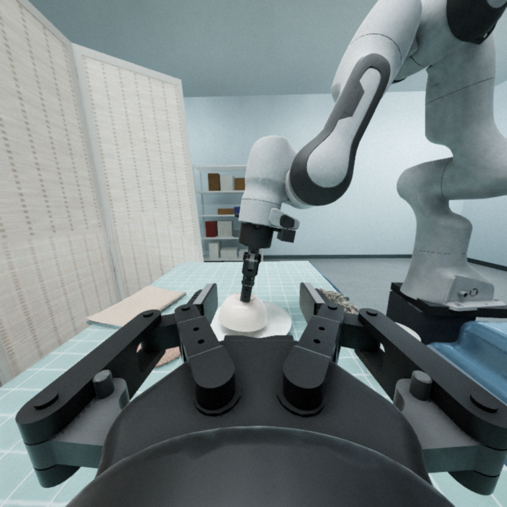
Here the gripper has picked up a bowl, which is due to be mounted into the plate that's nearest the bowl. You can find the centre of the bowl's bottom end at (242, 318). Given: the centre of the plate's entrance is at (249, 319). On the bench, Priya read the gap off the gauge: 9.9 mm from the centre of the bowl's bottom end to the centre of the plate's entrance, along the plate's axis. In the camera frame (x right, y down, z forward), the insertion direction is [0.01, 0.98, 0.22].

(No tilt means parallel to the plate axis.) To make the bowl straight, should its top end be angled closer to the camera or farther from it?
It should be angled closer to the camera.
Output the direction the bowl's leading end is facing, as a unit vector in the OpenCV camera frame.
[-0.10, 0.98, 0.14]
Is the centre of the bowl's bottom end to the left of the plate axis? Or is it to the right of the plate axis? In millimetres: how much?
Unclear from this view: probably between 24 mm left and 13 mm left. I'd look again from closer, or from another side.
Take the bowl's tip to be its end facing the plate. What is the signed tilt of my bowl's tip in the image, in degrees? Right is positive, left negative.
-7°
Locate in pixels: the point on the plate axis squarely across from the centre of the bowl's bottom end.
(249, 315)
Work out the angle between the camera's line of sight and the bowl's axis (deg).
63 degrees
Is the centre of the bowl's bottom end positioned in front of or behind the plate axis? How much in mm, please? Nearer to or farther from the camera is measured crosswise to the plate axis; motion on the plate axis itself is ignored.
Hard to tell from this view: probably between 22 mm in front and 3 mm in front. A closer look or another angle would help.
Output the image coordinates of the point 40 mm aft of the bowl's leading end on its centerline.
(244, 302)
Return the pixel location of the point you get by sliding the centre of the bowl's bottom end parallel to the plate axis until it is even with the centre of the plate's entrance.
(242, 322)
